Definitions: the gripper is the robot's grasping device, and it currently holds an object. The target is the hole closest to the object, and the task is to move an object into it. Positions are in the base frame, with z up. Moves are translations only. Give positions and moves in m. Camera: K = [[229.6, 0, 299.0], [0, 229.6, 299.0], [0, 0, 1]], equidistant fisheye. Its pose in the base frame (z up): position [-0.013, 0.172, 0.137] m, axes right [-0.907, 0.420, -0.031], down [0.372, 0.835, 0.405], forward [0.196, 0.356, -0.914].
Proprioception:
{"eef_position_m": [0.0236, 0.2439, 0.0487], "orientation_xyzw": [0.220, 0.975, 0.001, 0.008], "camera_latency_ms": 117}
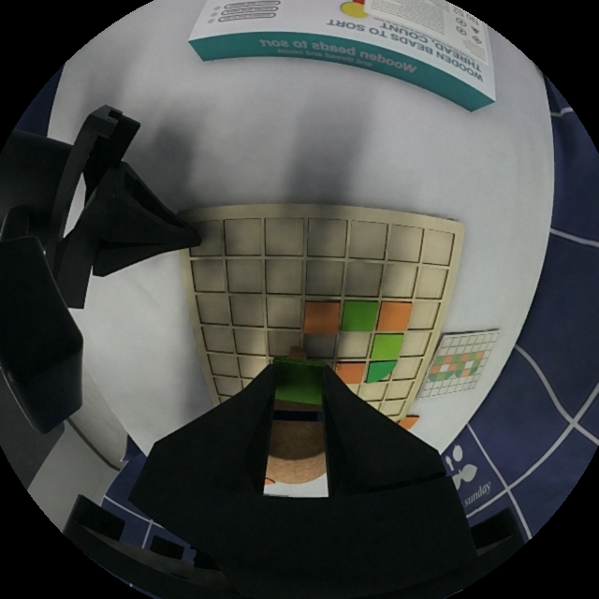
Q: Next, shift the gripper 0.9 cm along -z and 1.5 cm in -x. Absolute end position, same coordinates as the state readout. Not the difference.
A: [0.0086, 0.2439, 0.0397]

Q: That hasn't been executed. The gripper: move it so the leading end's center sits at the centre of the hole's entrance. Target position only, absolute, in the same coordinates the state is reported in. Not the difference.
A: [0.0325, 0.2557, 0.0491]
